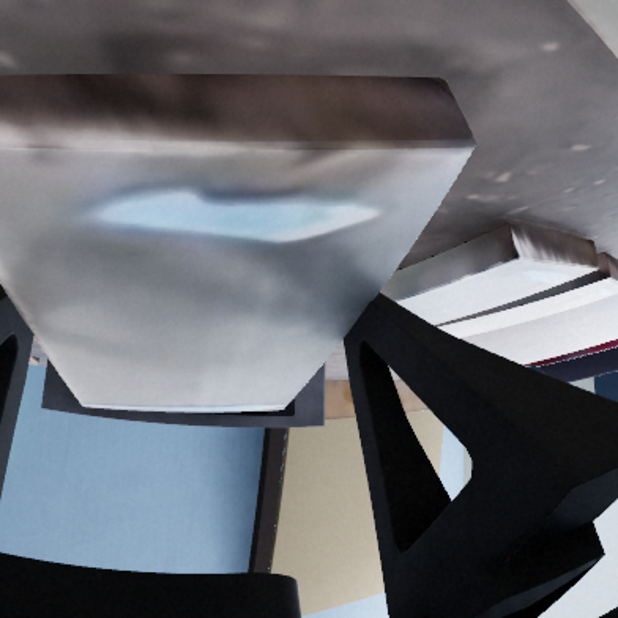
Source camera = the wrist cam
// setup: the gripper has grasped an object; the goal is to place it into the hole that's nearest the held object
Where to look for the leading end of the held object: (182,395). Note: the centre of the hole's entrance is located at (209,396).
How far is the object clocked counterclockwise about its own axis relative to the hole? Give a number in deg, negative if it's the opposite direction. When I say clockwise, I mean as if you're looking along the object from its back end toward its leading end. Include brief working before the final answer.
Across its leading end, its midline runs from (83,389) to (281,393)
Matched to the hole, that would run from (83,386) to (281,396)
So it's rolled about 2° counterclockwise
So: 2
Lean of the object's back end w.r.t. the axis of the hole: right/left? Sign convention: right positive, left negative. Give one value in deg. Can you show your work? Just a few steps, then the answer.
Leading end at (182,395)
50 mm back along its center line: (182,357)
If it were straight, that would be at (221,394)
The difference has a component of 36.6 px left
At about 3.25 px/mm, that's 36.6 / 3.25 = 11.3 mm
Its back end leans asin(11.3 / 50) = 13° that way, so its leading end points right
So: -13
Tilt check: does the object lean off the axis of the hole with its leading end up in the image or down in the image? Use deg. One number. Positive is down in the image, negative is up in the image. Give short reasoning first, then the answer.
Leading end at (182,395)
50 mm back along its center line: (182,357)
If it were straight, that would be at (221,394)
The difference has a component of 37.2 px up in the image
At about 3.21 px/mm, that's 37.2 / 3.21 = 11.6 mm
Its back end leans asin(11.6 / 50) = 13° that way, so its leading end points down in the image
So: 13
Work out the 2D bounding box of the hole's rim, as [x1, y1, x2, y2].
[112, 369, 295, 416]
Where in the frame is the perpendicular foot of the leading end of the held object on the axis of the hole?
(218,396)
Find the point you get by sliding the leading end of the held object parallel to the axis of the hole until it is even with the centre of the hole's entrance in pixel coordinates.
(174,395)
